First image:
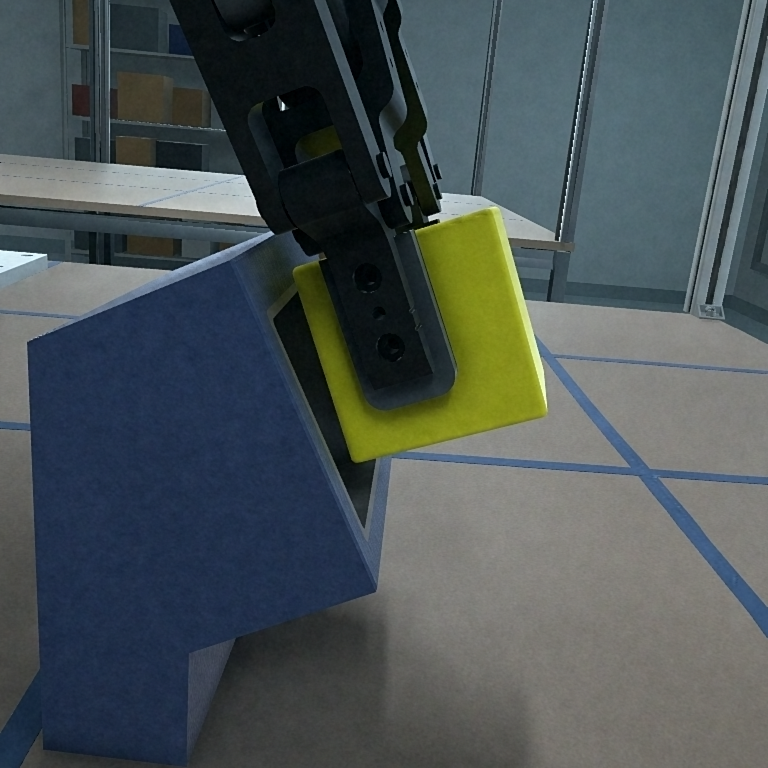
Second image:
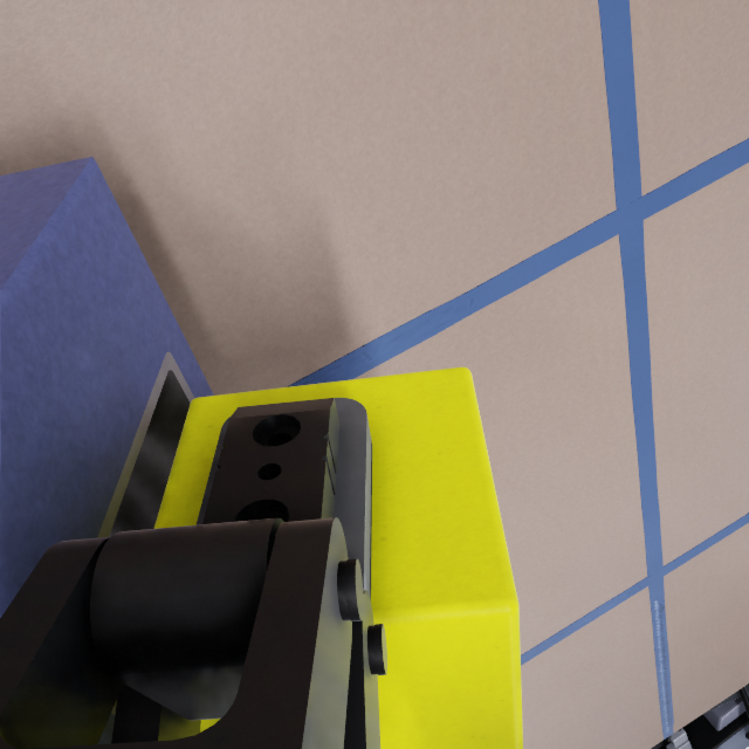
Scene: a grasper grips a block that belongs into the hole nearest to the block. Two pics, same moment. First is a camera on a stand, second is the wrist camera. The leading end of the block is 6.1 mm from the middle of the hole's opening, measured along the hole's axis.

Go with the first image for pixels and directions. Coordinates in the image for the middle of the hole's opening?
(332, 395)
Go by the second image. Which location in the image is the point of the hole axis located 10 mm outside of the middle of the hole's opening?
(245, 573)
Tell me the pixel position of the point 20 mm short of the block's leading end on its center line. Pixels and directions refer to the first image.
(413, 331)
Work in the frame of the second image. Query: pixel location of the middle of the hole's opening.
(193, 578)
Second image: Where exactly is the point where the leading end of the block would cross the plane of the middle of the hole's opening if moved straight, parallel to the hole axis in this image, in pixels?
(168, 604)
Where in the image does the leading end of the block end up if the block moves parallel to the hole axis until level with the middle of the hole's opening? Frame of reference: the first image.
(322, 359)
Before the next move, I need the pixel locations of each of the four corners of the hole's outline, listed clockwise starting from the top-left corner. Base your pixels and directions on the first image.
(306, 281), (377, 450), (364, 531), (272, 319)
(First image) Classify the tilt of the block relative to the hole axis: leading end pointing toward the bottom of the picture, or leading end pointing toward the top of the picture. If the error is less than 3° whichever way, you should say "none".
up
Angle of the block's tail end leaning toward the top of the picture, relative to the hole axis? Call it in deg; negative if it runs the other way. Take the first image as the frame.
-5.0
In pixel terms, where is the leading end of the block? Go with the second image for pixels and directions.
(202, 601)
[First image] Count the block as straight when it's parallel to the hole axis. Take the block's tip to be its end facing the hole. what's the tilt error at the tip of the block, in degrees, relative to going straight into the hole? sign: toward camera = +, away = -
-4.6°
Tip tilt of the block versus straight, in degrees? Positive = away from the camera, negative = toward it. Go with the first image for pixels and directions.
+4.6°
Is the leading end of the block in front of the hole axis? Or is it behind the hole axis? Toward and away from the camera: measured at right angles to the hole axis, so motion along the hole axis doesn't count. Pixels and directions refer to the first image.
behind
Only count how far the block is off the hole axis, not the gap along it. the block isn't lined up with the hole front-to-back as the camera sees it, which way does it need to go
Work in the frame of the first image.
forward, toward the camera
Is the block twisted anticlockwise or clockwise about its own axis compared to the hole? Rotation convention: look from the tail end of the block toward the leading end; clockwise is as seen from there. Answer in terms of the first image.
clockwise
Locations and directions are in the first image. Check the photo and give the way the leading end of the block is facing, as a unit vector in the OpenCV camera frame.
[-0.94, 0.25, 0.22]
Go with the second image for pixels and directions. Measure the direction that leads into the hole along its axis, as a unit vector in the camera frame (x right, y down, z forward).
[-0.97, 0.14, 0.18]
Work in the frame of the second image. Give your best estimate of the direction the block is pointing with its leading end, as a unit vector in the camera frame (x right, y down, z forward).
[-0.99, 0.12, 0.06]
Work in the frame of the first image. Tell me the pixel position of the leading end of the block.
(343, 351)
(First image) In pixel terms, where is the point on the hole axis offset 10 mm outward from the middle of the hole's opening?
(367, 382)
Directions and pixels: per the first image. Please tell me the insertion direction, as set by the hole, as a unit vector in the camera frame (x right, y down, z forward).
[-0.93, 0.34, 0.15]
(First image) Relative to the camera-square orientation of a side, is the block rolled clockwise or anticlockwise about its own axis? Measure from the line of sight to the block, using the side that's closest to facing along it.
anticlockwise
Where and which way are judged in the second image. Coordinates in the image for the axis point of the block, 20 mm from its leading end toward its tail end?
(320, 589)
